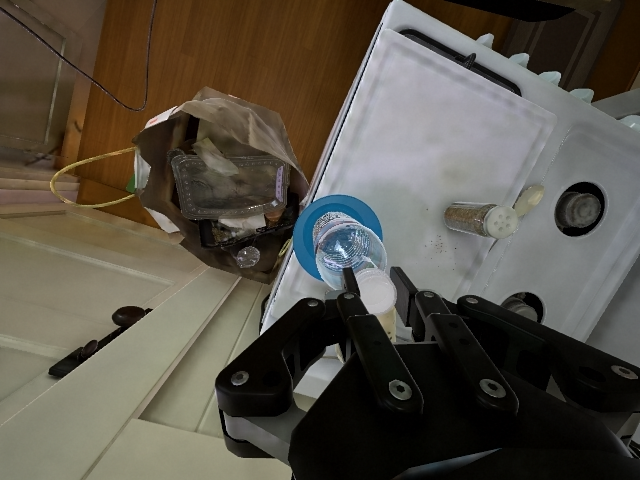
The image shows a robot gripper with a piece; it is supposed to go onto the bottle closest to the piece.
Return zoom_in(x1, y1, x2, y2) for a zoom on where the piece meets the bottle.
zoom_in(320, 230, 420, 330)
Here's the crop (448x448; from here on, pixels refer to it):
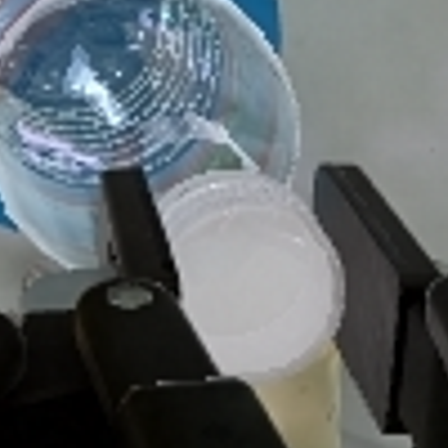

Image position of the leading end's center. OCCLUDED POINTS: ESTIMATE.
[229, 260]

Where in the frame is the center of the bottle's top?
[195, 212]

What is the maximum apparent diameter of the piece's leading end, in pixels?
190

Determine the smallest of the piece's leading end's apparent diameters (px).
179

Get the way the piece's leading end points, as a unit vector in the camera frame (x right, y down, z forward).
[0.01, -0.15, 0.99]

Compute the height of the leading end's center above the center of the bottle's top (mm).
9.9

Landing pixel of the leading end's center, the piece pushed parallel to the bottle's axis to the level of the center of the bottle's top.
[212, 237]

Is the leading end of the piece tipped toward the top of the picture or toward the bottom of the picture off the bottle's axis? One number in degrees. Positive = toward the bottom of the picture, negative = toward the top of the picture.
2

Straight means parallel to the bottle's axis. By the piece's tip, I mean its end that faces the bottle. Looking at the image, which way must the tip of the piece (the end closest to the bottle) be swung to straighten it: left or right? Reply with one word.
left

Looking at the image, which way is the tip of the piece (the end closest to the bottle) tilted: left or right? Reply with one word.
right

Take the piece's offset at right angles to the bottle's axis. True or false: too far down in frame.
True

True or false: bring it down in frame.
False
